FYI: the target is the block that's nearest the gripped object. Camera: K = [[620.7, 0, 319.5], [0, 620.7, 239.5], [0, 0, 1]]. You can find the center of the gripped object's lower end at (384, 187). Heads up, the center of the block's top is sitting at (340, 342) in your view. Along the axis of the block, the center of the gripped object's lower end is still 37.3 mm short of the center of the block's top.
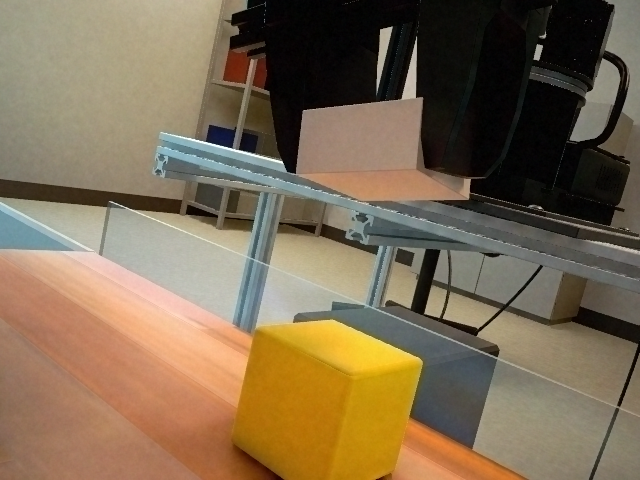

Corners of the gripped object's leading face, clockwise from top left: (294, 174), (416, 169), (469, 200), (360, 201)
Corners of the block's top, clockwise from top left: (252, 324), (332, 317), (426, 359), (352, 375)
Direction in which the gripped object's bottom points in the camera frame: [-0.11, 0.99, -0.11]
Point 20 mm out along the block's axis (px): (360, 260)
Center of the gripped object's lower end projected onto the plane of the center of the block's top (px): (346, 345)
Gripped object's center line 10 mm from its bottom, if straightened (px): (395, 143)

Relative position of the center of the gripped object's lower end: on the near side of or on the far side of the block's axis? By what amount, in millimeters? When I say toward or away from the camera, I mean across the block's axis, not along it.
1.1 mm to the near side

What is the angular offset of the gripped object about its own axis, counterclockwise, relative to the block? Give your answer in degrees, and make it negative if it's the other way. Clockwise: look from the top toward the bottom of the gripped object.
5

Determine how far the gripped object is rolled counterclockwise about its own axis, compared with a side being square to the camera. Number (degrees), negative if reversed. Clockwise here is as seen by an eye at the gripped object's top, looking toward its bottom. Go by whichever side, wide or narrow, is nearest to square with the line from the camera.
-29

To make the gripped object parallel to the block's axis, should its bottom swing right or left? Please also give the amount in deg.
8 degrees left

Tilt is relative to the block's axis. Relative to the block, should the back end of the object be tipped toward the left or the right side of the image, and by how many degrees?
Toward the right side, 8 degrees

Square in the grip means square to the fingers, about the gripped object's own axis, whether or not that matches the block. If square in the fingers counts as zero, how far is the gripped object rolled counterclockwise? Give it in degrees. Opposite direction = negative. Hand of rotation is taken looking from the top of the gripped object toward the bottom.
6

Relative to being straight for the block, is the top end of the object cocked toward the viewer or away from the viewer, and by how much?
Away from the viewer, 13°

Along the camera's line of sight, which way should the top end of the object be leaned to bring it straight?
Toward the camera
